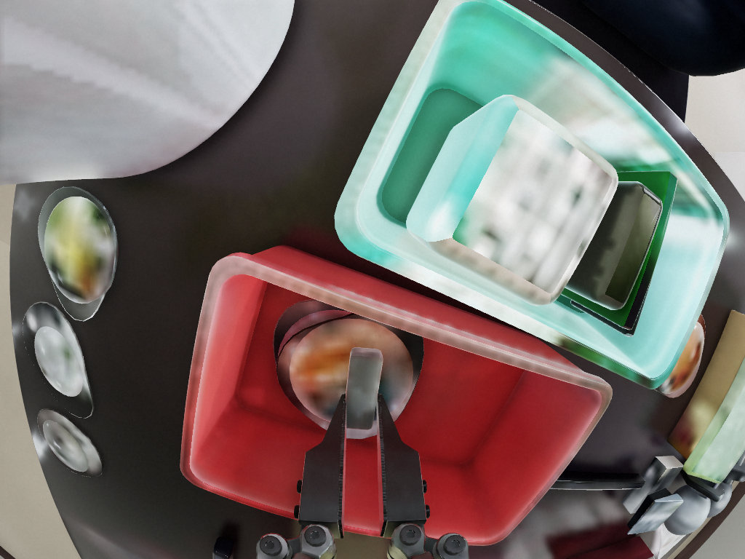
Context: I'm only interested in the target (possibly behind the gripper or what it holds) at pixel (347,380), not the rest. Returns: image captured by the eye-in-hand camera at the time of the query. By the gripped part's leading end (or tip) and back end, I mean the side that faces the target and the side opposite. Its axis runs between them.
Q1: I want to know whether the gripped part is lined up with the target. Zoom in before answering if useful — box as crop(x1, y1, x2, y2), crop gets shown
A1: crop(240, 300, 440, 500)
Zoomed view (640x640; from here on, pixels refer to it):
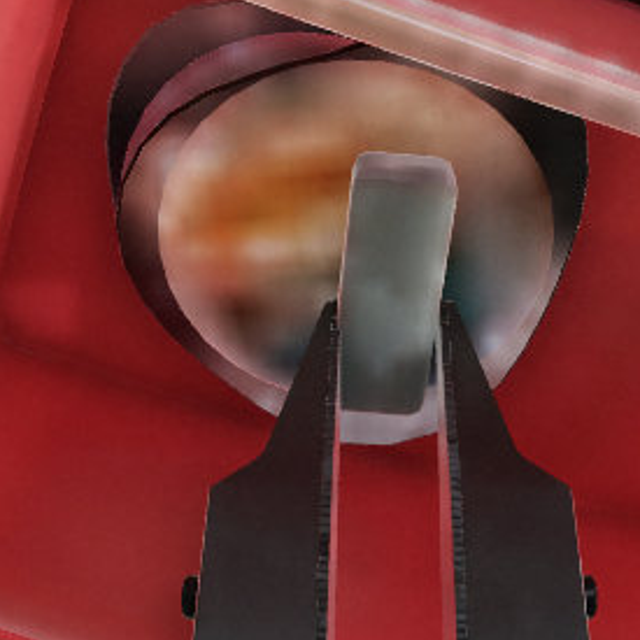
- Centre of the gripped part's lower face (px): (388,272)
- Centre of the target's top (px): (343,256)
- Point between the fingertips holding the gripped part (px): (389,299)
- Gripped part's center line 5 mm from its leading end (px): (389,291)
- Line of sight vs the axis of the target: 30 degrees
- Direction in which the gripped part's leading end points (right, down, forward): [-0.05, -0.22, 0.98]
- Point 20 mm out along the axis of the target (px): (340,339)
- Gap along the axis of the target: 5.1 mm
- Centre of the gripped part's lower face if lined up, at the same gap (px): (343,275)
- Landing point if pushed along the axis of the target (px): (388,252)
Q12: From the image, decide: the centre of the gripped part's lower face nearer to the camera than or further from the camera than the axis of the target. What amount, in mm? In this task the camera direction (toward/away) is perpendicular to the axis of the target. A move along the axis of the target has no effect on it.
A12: Nearer, 0.6 mm
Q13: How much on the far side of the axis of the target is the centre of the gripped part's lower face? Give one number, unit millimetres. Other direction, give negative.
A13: -0.6
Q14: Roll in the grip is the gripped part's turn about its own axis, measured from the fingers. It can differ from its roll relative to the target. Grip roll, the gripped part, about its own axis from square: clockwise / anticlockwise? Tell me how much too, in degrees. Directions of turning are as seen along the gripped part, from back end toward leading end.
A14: Clockwise, 6 degrees
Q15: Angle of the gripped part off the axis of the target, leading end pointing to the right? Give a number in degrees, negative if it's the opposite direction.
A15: 0
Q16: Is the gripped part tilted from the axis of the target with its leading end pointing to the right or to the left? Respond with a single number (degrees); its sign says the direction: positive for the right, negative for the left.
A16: 0
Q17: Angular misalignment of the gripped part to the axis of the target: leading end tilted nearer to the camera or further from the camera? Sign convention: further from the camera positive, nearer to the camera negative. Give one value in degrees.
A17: 1
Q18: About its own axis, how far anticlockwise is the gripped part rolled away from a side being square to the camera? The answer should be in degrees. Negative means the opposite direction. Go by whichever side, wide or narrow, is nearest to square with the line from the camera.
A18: -9
